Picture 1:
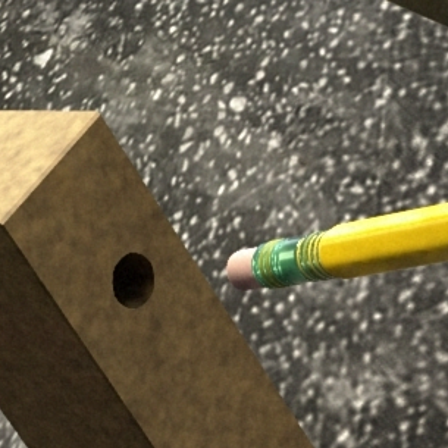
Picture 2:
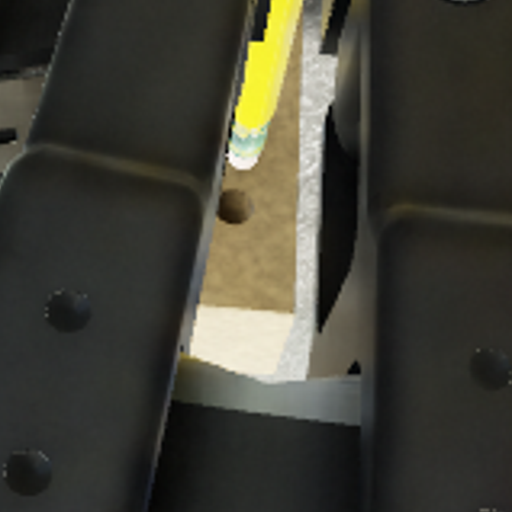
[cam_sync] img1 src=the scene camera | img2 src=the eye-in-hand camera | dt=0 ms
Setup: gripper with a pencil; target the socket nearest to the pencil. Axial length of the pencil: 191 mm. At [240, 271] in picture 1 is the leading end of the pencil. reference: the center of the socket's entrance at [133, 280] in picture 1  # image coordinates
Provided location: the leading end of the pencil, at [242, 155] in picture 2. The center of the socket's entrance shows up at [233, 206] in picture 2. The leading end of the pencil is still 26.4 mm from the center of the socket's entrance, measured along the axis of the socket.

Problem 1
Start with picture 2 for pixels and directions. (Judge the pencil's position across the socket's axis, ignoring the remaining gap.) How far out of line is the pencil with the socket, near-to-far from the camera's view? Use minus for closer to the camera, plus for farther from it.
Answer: -3.1 mm
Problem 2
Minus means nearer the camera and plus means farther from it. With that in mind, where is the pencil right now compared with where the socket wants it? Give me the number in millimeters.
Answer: -3.1 mm
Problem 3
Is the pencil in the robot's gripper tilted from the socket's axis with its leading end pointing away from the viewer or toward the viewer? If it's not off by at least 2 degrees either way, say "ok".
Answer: Away
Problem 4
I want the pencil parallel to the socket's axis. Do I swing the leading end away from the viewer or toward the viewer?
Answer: Toward
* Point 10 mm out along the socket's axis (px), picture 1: [175, 283]
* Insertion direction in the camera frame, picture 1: [-0.63, -0.08, 0.78]
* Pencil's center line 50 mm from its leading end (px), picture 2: [265, 46]
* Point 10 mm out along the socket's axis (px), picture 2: [238, 184]
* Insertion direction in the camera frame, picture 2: [-0.12, 0.60, 0.79]
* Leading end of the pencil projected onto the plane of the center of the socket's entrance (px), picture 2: [230, 218]
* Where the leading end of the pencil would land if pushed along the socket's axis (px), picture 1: [126, 264]
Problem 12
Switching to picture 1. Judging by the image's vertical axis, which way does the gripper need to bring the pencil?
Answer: Down
